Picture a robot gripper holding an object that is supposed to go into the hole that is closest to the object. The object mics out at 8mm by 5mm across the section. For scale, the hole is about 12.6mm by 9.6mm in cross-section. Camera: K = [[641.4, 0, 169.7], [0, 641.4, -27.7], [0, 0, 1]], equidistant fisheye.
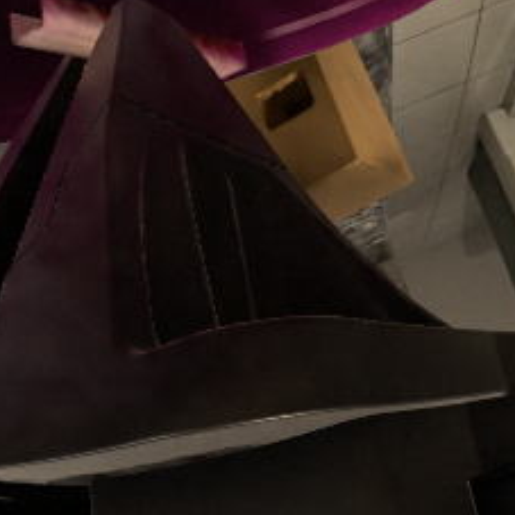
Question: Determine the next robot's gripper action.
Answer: Tilt the object's tail end 9.4° toward the top of the picture and 3.6° further from the camera, pivoting on its leading end. Turn it 11.4° anticlockwise, as seen from its tail end. Move the object 1.8 mm toward the bottom of the picture. Then push it straight in.
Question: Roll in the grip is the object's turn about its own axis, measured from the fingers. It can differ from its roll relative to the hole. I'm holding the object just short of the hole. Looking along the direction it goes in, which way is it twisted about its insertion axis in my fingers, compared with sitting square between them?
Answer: Clockwise
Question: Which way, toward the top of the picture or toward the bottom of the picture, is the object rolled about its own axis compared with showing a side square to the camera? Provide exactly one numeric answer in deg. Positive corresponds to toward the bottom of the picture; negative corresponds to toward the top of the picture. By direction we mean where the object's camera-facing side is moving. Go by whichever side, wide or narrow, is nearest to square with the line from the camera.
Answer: -29.7
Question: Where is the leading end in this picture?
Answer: [228, 62]
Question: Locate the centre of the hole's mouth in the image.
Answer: [284, 100]
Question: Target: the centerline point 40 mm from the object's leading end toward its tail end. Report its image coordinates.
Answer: [59, 26]
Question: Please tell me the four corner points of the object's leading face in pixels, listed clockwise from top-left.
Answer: [210, 58], [242, 42], [248, 67], [215, 82]
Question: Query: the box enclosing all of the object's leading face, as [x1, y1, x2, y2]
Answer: [210, 42, 248, 82]
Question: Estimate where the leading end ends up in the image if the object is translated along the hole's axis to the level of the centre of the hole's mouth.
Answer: [288, 92]
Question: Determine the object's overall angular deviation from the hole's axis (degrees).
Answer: 10.1°
